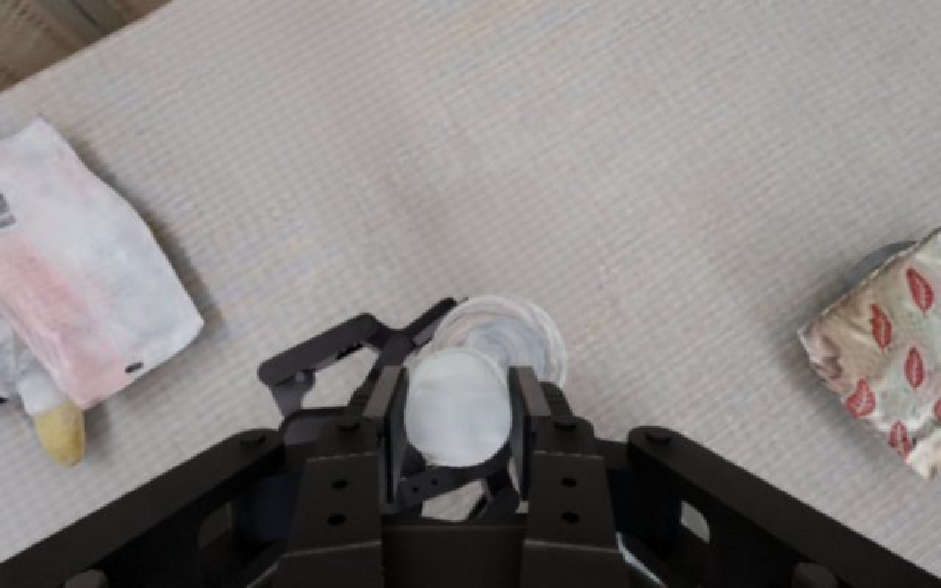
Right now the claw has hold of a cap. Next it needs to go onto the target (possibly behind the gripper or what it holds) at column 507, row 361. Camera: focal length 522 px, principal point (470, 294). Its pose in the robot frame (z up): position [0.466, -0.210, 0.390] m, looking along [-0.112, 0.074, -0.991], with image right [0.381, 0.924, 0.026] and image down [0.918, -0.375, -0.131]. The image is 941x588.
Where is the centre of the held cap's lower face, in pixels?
(458, 394)

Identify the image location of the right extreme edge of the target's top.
(545, 361)

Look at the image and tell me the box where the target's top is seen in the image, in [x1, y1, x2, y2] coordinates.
[469, 324, 545, 400]

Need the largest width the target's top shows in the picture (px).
77

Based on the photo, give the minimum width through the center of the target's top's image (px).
75

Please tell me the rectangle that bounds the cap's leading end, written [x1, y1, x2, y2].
[408, 347, 508, 438]

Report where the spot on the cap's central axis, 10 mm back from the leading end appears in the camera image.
(457, 410)

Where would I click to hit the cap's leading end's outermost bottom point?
(458, 438)

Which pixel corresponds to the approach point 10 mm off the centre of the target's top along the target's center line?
(510, 361)

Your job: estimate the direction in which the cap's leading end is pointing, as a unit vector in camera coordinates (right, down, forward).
[0.00, -0.29, 0.96]

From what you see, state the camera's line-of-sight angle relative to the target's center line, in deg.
5

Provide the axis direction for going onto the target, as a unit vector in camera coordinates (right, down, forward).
[-0.03, 0.13, 0.99]

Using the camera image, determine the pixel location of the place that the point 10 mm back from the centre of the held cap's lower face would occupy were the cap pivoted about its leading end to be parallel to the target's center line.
(458, 396)

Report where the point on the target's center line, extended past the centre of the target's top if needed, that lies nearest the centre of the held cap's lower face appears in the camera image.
(510, 361)

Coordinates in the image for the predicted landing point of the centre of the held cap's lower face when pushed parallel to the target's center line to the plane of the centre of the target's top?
(458, 392)

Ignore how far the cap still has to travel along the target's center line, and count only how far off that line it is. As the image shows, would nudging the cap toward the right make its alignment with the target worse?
No

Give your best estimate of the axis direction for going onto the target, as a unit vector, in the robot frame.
[0.00, 0.00, -1.00]

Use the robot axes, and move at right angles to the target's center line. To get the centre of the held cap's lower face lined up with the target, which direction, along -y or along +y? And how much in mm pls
18.5 mm +y

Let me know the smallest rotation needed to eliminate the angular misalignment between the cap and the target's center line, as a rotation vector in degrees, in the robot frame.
[-11, -22, 0]

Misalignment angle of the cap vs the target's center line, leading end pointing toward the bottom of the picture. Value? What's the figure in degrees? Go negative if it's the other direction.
-25

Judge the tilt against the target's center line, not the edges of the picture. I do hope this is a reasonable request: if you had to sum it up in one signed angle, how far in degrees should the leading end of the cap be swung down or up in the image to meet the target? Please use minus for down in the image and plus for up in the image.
-25°

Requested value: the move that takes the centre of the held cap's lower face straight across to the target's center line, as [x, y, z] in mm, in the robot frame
[-2.9, 18.5, 0.0]

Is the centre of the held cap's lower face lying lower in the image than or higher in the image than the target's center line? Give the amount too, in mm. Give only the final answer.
9.8 mm lower
